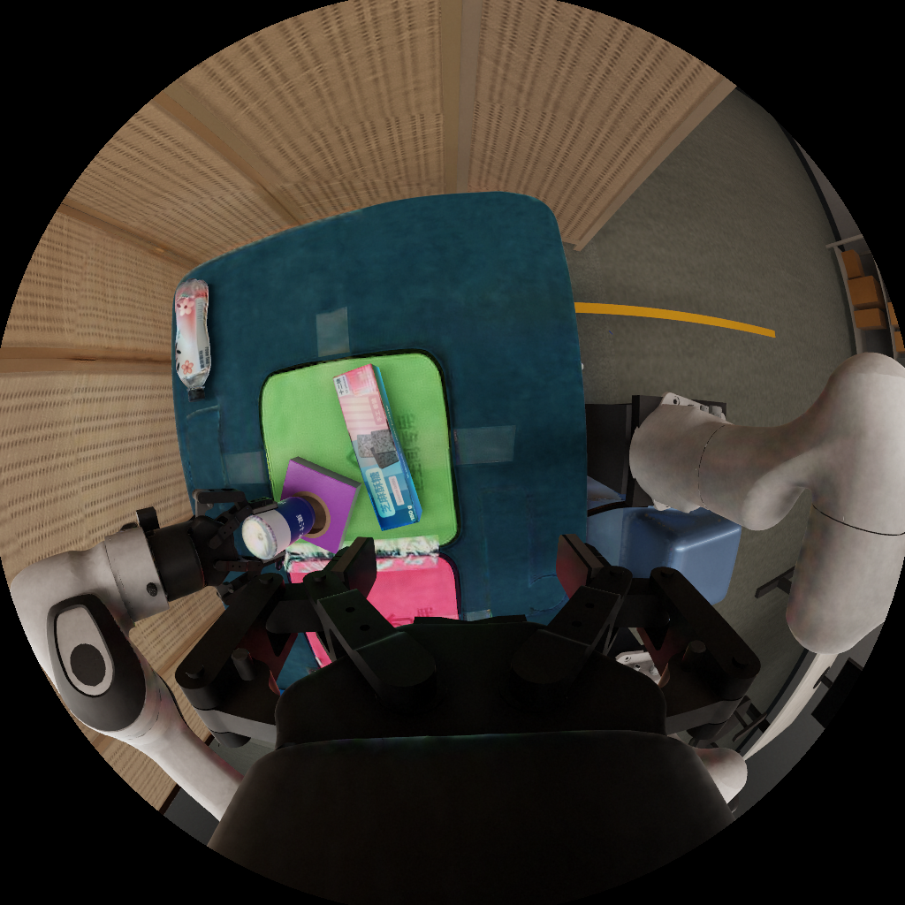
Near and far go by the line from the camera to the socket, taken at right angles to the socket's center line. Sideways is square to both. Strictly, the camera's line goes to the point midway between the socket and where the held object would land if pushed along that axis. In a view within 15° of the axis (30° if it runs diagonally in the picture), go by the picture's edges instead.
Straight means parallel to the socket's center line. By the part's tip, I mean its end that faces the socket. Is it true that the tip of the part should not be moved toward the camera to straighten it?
Yes

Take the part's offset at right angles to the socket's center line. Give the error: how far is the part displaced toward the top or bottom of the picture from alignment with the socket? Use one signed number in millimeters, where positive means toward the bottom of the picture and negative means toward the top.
-7.7 mm

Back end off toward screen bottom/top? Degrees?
Toward screen top, 5°

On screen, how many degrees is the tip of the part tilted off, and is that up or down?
5°, down
